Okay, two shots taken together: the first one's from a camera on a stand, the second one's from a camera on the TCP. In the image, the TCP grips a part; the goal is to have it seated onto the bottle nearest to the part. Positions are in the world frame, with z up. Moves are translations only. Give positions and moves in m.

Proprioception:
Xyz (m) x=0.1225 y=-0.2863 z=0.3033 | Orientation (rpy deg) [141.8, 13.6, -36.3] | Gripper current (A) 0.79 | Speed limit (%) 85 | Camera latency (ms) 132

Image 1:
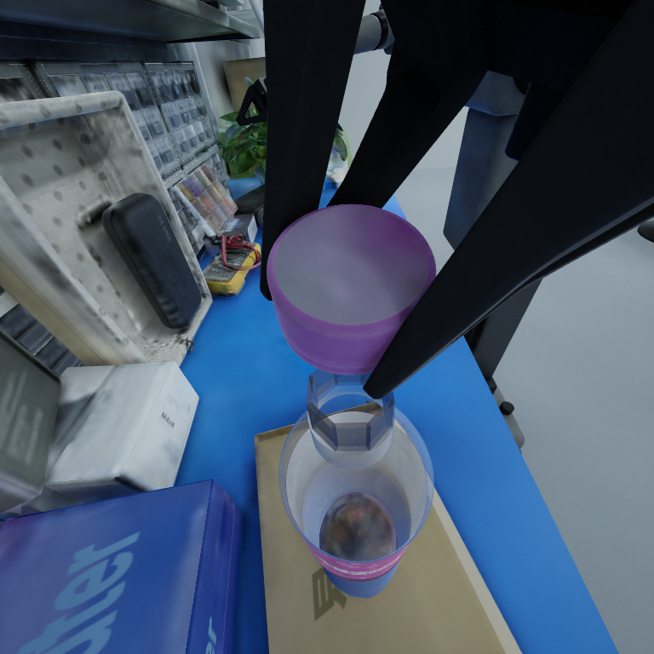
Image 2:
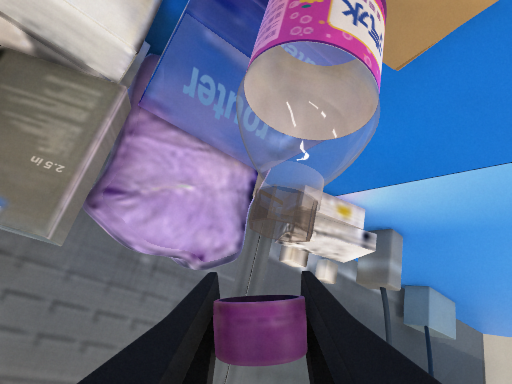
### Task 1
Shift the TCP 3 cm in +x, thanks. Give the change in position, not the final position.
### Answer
x=0.0300 y=0.0000 z=0.0000

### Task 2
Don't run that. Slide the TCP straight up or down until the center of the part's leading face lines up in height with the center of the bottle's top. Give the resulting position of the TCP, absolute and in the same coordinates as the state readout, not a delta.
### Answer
x=0.1225 y=-0.2863 z=0.2785
